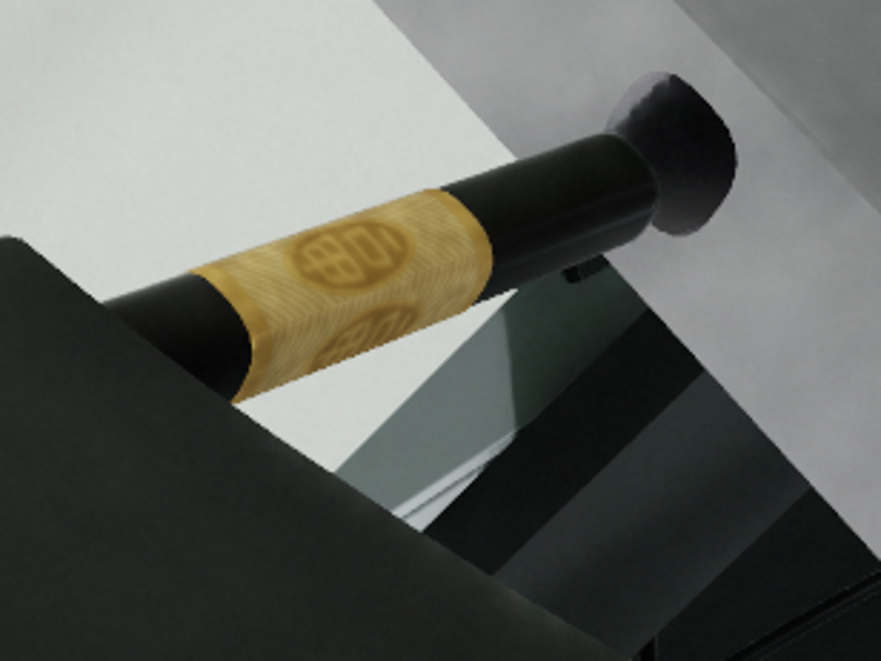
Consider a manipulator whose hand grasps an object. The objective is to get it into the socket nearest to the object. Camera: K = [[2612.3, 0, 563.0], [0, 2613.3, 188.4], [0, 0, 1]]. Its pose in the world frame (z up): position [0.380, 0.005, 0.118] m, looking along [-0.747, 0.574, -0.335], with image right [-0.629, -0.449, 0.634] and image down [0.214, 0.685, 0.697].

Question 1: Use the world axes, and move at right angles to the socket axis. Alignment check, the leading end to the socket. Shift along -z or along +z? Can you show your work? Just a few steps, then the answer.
Move down in the image ≈ -0.9 mm, along [0.00, 0.50, 0.87]
Move farther from the camera ≈ 2.6 mm, along [0.00, 0.87, -0.50]
z: -0.9 × 0.87 + 2.6 × -0.5 = -2.1 mm
Answer: -z

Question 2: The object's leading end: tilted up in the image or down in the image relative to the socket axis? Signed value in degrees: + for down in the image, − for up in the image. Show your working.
Leading end at (621, 185)
30 mm back along its center line: (292, 307)
If it were straight, that would be at (286, 301)
The difference has a component of 7.7 px down in the image
At about 18.2 px/mm, that's 7.7 / 18.2 = 0.4 mm
Its back end leans asin(0.4 / 30) = 1° that way, so its leading end points up in the image
Answer: -1

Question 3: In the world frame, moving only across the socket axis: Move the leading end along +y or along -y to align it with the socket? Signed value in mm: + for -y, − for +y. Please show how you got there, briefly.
Move down in the image ≈ -0.9 mm, along [0.00, 0.50, 0.87]
Move farther from the camera ≈ 2.6 mm, along [0.00, 0.87, -0.50]
y: -0.9 × 0.5 + 2.6 × 0.87 = 1.8 mm
Answer: -1.8

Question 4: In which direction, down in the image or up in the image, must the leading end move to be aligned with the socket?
up

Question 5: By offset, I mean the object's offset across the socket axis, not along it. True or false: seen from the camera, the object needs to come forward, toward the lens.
False

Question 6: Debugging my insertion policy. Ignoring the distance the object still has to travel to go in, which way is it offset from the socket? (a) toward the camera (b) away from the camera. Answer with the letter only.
a

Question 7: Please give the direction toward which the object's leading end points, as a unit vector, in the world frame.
[-1.00, 0.00, -0.02]
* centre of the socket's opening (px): (668, 154)
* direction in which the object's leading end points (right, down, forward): [0.62, -0.22, 0.75]
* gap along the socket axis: 8.7 mm
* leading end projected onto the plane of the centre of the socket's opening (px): (701, 157)
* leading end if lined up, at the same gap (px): (587, 181)
